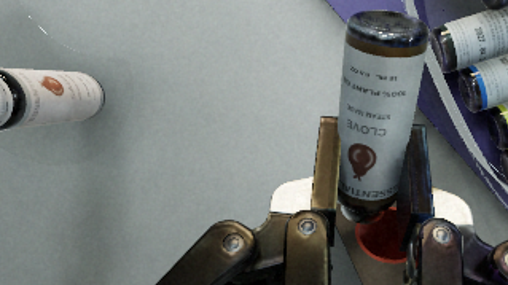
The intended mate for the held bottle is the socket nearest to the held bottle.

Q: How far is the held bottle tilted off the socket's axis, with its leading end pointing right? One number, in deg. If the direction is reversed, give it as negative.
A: 1
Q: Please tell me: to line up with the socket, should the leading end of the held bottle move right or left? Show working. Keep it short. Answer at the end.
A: Leading end at (362, 209), socket at (389, 233)
Gap along the axis ≈ 13.8 mm
Pushed straight in, it lands at (359, 231)
Its miss has a component of 30.5 px left
Scale that way ≈ 2.56 px/mm
Offset = 30.5 / 2.56 = 11.9 mm
Answer: Right
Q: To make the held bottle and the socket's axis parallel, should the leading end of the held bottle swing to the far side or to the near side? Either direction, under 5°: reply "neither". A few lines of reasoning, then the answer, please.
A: If it were straight, the held bottle would be seen about 40° from end-on
It's seen about 49° from end-on
Its rear end leans 49 - 40 = 9° to the far side, so its leading end points to the near side
Answer: Far side
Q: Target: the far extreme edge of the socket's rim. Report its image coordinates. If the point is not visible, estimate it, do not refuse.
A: (393, 209)
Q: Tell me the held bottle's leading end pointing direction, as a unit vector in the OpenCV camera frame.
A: [-0.09, 0.82, 0.57]
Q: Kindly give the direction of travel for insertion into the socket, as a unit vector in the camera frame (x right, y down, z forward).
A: [-0.08, 0.71, 0.70]
